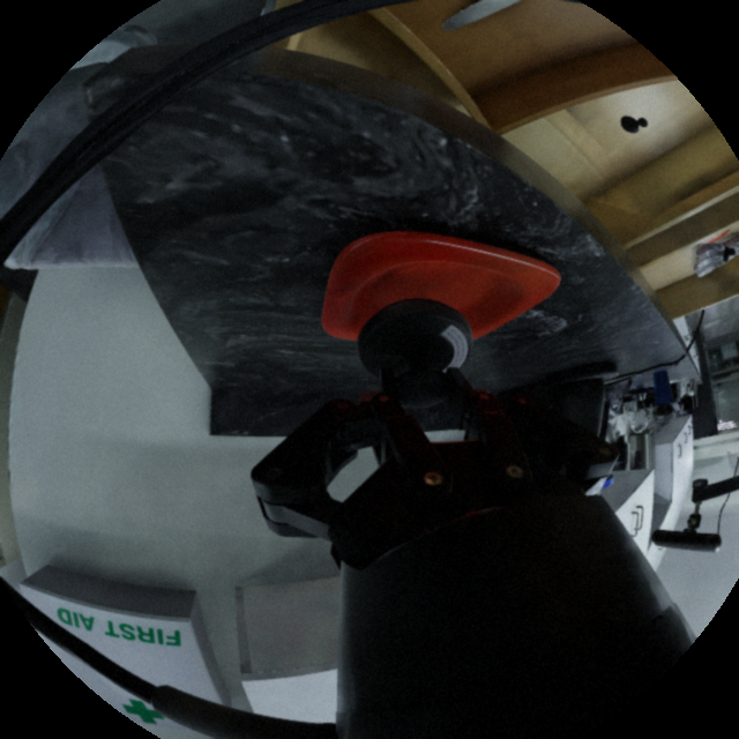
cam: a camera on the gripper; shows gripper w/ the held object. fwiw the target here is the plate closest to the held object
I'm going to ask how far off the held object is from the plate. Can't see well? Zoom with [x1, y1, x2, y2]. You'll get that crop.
[250, 100, 660, 510]
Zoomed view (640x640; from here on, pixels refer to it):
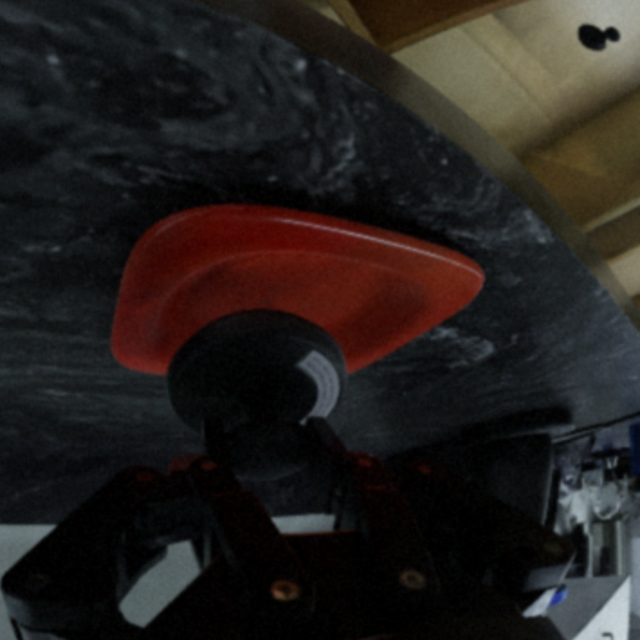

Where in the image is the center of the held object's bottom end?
(255, 370)

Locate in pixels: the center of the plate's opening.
(285, 330)

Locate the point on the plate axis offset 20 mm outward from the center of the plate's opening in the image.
(290, 372)

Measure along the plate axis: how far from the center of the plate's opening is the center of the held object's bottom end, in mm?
20.1 mm

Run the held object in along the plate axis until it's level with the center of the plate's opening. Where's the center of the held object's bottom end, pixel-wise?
(251, 327)

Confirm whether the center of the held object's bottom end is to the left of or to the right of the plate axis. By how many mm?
15.1 mm left

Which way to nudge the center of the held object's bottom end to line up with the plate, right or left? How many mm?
15.1 mm right

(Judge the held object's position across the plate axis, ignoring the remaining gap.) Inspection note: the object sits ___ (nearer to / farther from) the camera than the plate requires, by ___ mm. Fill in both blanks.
Nearer to, 7.4 mm

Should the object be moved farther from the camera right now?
Yes

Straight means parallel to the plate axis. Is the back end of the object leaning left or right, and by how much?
Right, 4°

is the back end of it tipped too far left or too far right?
right

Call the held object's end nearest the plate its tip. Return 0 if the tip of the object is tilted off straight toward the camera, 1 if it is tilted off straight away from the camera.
1
